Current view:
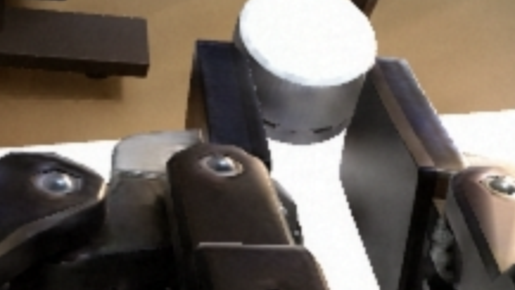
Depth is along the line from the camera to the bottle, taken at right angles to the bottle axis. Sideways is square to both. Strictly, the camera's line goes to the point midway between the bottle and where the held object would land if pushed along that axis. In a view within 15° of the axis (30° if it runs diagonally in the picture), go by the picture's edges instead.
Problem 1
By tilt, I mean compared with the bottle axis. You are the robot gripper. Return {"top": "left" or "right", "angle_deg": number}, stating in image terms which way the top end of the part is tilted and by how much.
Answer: {"top": "left", "angle_deg": 4}
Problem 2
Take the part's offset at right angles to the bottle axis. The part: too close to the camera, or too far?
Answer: Too close
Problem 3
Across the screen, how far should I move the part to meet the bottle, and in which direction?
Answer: 3 mm to the right
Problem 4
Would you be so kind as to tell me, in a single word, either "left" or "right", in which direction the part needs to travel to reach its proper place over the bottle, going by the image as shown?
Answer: right
